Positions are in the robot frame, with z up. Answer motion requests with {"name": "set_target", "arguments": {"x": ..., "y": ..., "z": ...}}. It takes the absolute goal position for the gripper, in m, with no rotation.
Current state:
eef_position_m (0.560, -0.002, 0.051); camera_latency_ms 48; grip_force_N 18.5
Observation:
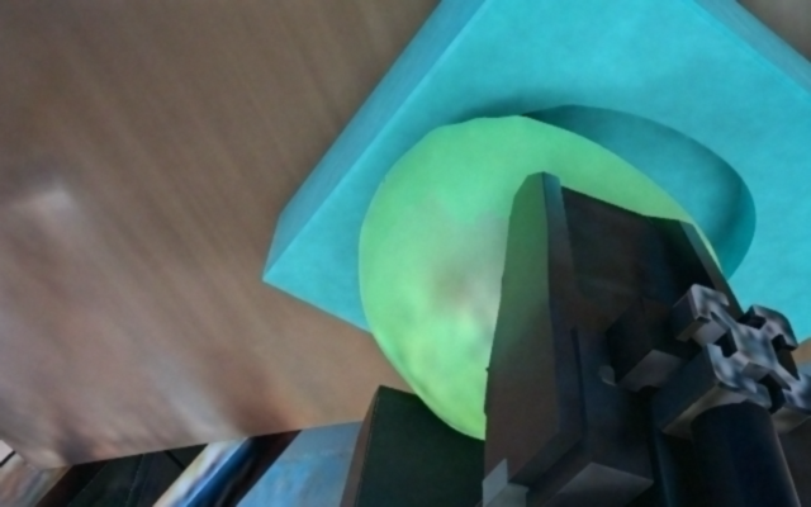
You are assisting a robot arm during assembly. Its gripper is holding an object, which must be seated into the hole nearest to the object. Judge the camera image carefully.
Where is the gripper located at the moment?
(0.560, -0.002, 0.051)

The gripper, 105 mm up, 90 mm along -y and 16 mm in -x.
{"name": "set_target", "arguments": {"x": 0.544, "y": -0.092, "z": 0.156}}

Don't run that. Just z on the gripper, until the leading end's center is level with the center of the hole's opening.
{"name": "set_target", "arguments": {"x": 0.560, "y": -0.002, "z": 0.037}}

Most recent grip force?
18.5 N
